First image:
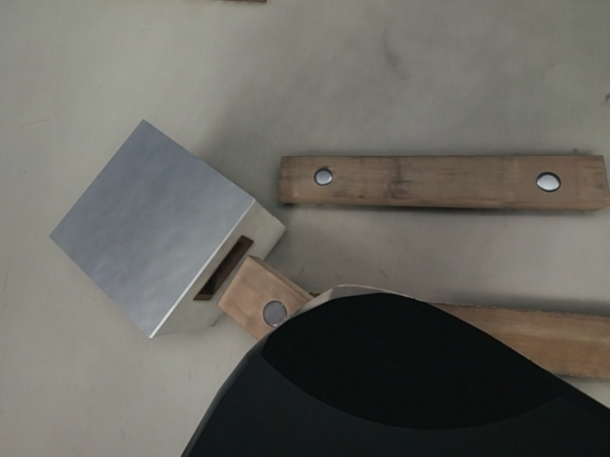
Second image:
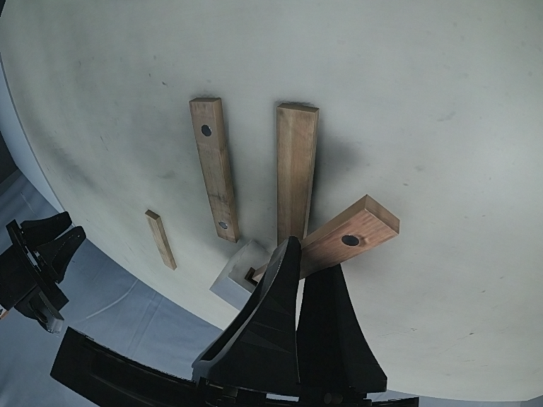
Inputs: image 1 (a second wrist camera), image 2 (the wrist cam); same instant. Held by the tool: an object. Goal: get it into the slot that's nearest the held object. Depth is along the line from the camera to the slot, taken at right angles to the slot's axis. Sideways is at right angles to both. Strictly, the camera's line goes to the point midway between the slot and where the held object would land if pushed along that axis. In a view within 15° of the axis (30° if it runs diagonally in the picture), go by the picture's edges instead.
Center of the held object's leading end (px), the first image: (237, 280)
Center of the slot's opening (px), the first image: (225, 269)
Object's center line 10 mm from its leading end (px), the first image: (261, 298)
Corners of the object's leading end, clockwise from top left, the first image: (247, 254), (258, 256), (228, 304), (215, 305)
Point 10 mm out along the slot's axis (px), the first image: (248, 288)
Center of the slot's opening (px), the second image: (260, 282)
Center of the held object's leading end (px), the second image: (264, 280)
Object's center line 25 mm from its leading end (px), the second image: (279, 272)
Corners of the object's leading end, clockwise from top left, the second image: (255, 269), (276, 282), (273, 290), (251, 278)
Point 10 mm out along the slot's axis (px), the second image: (267, 278)
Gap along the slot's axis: 5.5 mm
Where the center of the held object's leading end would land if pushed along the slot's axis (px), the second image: (261, 282)
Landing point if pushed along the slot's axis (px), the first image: (224, 269)

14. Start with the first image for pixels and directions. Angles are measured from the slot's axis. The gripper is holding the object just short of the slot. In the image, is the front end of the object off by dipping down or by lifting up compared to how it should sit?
down

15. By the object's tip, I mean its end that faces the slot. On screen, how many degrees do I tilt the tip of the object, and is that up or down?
2°, up

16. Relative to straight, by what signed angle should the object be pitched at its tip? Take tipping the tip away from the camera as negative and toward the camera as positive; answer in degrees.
+5°

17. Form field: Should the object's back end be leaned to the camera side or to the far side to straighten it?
The back end should be leaned 5° to the far side.

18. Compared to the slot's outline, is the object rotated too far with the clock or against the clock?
against
